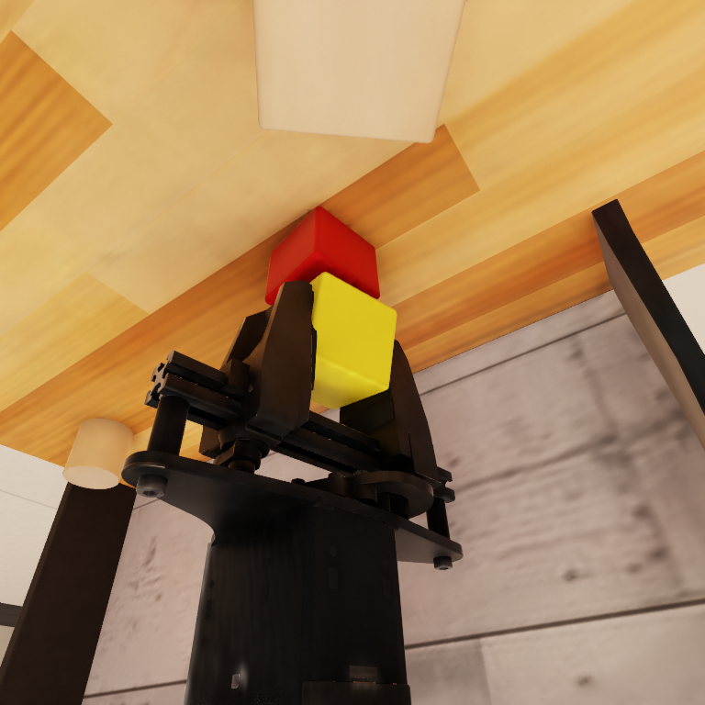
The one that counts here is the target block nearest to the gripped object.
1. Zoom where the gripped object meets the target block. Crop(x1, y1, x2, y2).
crop(220, 180, 470, 430)
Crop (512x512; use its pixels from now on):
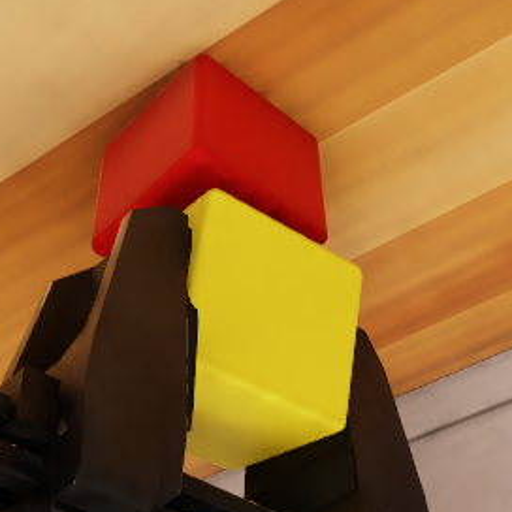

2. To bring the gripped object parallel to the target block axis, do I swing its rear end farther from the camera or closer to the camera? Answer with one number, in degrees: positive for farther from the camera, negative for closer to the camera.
-13

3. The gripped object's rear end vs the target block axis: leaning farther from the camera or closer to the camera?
farther

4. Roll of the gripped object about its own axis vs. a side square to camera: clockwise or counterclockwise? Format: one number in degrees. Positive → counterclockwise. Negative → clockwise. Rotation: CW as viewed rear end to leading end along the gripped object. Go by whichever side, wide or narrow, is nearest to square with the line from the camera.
-30

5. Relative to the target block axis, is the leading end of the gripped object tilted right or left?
right

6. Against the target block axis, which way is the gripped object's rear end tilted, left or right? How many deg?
9 degrees left

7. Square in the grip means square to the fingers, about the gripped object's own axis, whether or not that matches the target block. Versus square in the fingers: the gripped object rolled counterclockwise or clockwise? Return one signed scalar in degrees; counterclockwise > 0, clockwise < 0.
6

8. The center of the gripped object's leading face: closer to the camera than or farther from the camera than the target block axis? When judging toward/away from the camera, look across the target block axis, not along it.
closer

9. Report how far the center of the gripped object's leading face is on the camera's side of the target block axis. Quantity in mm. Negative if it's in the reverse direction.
2.6

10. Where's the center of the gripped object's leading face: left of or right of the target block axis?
right

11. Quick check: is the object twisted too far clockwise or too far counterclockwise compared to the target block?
counterclockwise

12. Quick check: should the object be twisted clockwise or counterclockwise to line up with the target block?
clockwise
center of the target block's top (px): [209, 248]
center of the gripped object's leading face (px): [239, 262]
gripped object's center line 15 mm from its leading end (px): [224, 341]
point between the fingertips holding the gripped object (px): [227, 305]
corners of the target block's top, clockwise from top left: [87, 253], [198, 150], [332, 242], [218, 329]
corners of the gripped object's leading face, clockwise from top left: [117, 257], [213, 181], [366, 266], [259, 326]
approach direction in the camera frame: [-0.04, -0.77, 0.64]
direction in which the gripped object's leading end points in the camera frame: [0.13, -0.88, 0.46]
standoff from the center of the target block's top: 6.1 mm
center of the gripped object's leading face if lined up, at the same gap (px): [209, 273]
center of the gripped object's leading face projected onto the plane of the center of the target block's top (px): [238, 236]
